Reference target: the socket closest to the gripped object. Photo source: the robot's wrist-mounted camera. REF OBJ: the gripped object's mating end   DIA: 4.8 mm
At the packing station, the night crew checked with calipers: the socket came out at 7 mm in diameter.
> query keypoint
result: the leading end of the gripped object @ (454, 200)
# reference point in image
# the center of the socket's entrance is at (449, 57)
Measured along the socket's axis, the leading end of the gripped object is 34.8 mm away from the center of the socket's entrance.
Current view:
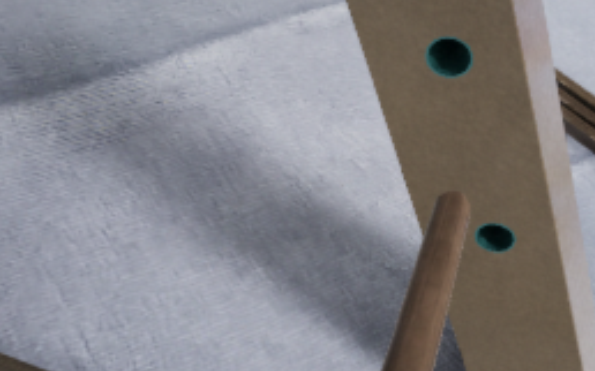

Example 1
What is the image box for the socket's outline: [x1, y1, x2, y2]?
[427, 38, 470, 75]

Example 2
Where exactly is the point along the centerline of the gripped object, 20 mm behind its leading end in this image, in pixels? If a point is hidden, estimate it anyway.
(421, 319)

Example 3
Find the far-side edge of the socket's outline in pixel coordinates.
(444, 75)

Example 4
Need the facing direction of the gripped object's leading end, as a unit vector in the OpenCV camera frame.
[0.28, -0.55, 0.79]

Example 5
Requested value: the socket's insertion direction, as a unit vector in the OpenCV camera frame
[0.25, -0.60, 0.76]

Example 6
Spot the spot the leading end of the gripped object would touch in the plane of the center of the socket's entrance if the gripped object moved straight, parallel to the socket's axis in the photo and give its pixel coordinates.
(487, 55)

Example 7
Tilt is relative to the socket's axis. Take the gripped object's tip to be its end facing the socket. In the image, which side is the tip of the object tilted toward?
Right

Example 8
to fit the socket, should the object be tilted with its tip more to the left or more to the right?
left

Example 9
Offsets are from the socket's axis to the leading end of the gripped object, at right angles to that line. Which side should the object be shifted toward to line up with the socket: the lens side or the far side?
the far side

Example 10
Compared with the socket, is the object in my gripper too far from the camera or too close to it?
It's too close to the camera.

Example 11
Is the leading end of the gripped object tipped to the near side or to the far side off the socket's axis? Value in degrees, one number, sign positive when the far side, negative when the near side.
3

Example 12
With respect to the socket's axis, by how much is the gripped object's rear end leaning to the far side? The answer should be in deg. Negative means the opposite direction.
-3
